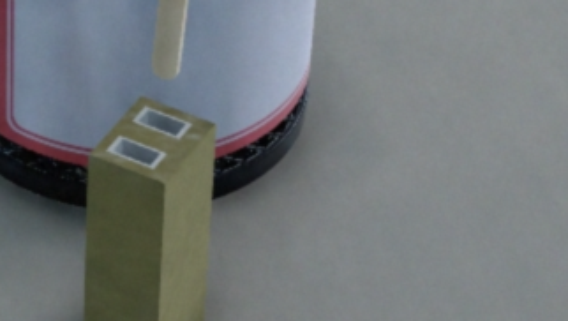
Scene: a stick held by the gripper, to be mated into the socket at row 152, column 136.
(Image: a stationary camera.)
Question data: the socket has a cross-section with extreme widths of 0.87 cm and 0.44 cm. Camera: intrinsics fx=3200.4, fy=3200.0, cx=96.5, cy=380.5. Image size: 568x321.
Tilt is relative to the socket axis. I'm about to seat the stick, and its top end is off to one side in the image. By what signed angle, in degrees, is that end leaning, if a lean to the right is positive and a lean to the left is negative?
3°

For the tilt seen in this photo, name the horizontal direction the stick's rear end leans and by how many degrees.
Right, 3°

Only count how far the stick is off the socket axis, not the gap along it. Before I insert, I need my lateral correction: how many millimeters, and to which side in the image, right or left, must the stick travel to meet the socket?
4.9 mm, left

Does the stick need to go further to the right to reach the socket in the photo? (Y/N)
N

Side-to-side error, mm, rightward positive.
4.9 mm

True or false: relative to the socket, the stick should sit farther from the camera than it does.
False

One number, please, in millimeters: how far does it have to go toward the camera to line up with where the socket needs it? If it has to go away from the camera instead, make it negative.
+13.0 mm

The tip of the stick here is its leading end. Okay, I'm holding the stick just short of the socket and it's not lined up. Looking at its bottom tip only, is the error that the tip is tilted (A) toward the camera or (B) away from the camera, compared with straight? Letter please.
A

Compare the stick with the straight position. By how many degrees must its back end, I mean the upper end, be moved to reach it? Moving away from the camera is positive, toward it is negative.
-7°
